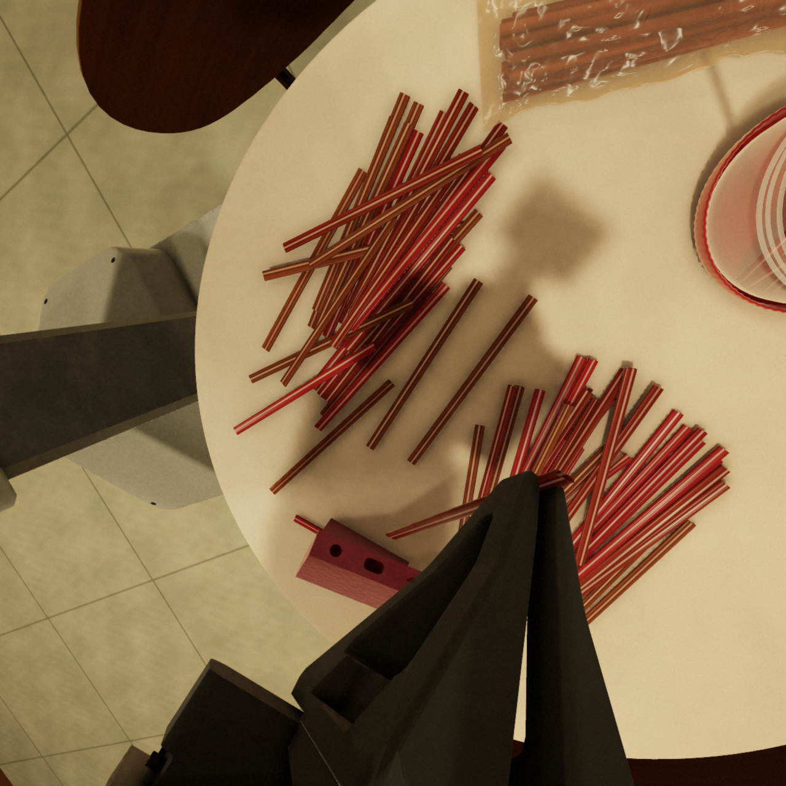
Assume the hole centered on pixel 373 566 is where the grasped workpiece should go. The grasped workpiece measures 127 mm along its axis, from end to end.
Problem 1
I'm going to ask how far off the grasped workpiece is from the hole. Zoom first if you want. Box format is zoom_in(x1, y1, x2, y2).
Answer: zoom_in(350, 500, 450, 600)
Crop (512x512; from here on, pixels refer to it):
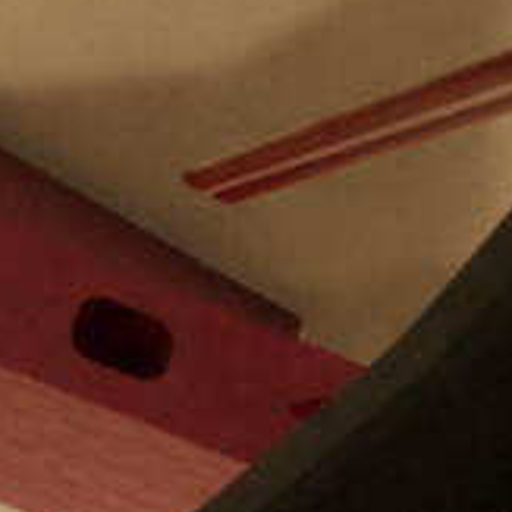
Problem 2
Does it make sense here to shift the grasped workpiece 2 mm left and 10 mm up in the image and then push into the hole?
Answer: No. That move goes the wrong way. Swing the grasped workpiece's rear end 3 degrees left and 8 degrees up in the image, pivoting on its leading end. Shift the grasped workpiece 2 mm left and 10 mm down in the image. Then slide it straight in.
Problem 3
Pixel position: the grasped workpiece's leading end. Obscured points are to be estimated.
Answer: (210, 186)
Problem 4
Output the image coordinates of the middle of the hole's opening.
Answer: (122, 338)
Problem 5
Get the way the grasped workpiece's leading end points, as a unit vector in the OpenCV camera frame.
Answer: [-0.34, 0.40, 0.85]
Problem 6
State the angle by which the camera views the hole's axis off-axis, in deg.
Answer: 19
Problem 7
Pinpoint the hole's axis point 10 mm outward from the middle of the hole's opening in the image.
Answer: (149, 316)
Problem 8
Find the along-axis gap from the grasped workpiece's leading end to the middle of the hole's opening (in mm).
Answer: 23
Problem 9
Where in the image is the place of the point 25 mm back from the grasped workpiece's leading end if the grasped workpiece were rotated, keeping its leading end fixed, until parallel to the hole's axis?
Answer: (293, 109)
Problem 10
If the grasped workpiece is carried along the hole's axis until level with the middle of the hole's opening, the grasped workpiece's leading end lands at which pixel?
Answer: (146, 244)
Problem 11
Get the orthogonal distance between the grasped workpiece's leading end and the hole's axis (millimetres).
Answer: 10
